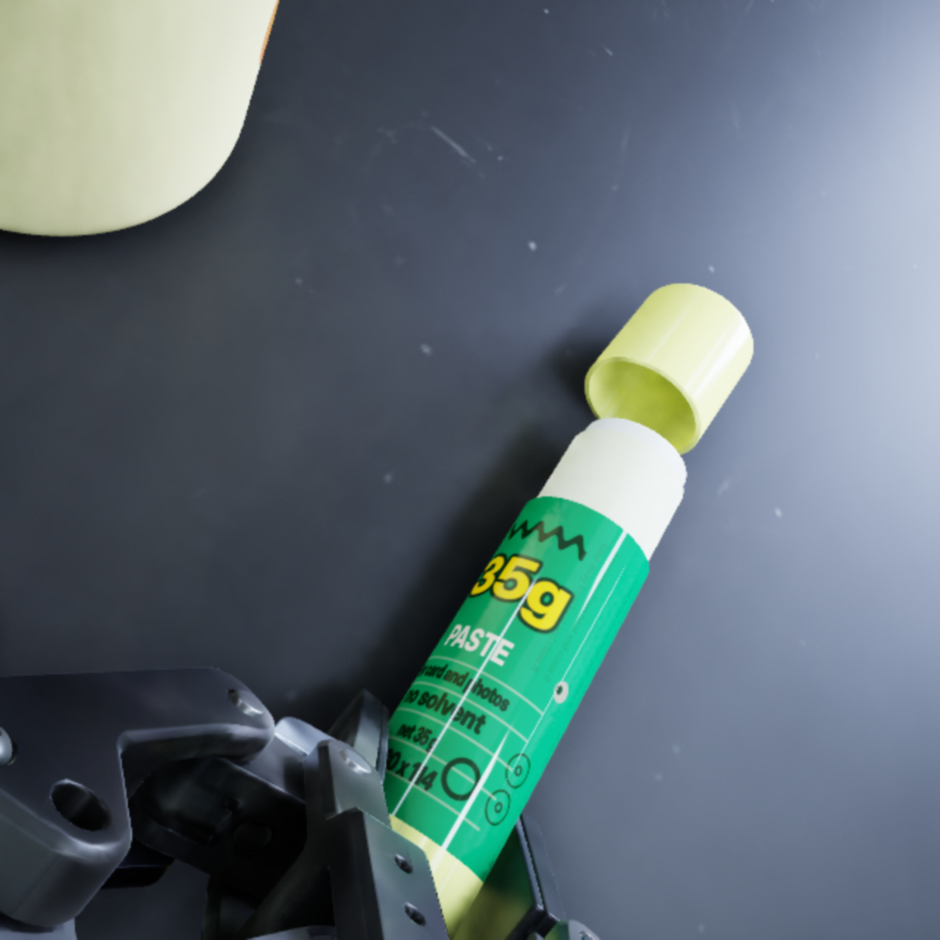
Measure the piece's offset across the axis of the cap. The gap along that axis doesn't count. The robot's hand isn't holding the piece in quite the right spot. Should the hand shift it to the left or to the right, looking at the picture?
It should shift it to the left.
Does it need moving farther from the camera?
Yes.
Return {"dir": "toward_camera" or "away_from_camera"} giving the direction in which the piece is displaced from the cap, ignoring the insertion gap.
{"dir": "toward_camera"}
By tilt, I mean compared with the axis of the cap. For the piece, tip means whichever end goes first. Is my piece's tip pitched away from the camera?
No.
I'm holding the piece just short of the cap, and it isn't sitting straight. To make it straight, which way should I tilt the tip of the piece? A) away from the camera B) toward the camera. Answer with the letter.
A
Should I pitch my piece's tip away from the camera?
Yes.
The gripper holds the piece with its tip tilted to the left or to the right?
The tip is tilted to the left.
